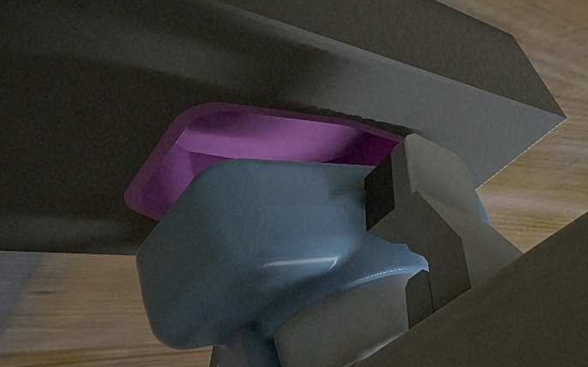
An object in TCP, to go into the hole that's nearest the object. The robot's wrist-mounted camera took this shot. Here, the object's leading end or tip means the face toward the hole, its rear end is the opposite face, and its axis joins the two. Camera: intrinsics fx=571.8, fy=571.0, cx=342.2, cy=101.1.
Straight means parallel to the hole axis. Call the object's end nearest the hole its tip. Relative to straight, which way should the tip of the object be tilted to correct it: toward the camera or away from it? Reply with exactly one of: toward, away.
away
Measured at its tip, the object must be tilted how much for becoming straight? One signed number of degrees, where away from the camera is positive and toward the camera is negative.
+4°
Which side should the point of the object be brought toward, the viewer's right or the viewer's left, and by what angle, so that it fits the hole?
The viewer's right, 5°
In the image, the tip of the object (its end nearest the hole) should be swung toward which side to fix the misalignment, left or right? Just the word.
right
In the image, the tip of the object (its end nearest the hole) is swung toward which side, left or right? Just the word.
left
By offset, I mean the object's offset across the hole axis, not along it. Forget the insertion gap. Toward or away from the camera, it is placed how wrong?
Too much toward the camera
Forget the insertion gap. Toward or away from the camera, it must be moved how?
Away from the camera
